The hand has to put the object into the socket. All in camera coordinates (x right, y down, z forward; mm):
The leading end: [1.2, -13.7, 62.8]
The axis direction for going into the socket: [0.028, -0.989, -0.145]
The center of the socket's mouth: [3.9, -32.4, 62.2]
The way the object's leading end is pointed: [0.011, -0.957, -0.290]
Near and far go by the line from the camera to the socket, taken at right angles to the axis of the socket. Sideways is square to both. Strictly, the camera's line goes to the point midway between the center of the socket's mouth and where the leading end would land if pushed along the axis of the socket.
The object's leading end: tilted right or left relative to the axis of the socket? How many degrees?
Left, 1 degree

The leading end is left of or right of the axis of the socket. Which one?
Left

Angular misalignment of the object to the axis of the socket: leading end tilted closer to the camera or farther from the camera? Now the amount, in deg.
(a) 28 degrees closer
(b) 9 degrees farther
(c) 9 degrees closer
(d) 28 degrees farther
c

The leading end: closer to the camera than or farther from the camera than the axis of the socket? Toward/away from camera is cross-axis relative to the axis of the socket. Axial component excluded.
Closer
